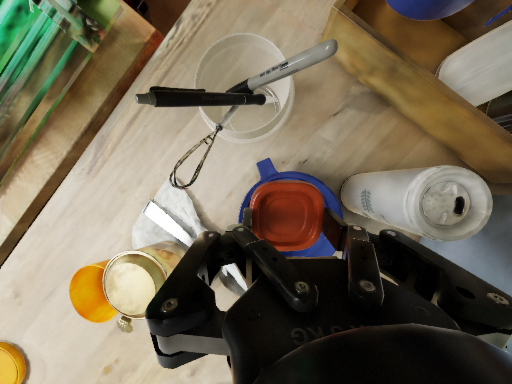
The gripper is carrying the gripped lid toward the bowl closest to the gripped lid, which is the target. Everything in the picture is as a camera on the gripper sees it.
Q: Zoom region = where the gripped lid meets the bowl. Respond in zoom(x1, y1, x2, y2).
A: zoom(130, 110, 330, 310)
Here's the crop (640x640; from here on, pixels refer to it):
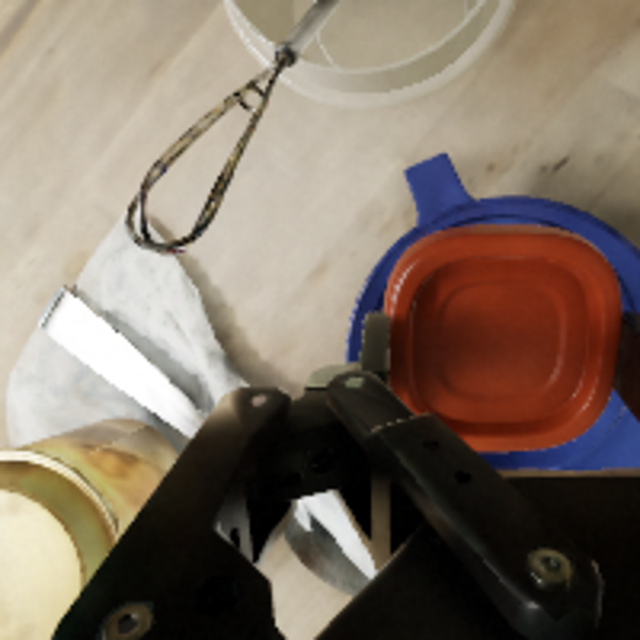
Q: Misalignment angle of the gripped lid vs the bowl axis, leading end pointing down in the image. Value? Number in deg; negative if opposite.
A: -12
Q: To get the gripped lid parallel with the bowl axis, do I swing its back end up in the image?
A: Yes
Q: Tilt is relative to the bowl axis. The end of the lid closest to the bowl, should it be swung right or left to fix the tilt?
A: It should be swung right.
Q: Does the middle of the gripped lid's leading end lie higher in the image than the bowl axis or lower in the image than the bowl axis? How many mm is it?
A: Higher, 11 mm
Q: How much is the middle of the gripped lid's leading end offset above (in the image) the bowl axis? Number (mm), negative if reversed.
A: 11
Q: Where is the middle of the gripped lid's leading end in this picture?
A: (497, 337)
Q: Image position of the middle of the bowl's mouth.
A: (510, 364)
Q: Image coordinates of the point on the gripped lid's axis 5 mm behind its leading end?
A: (501, 344)
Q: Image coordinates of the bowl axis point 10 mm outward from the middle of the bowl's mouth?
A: (513, 372)
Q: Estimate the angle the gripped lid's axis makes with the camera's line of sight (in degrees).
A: 25°
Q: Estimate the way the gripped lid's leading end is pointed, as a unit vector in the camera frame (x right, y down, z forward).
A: [-0.02, -0.26, 0.97]
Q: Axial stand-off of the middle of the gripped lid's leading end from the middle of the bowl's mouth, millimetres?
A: Hard to tell from nearly end-on: about 4 to 23 mm. A side view would help.
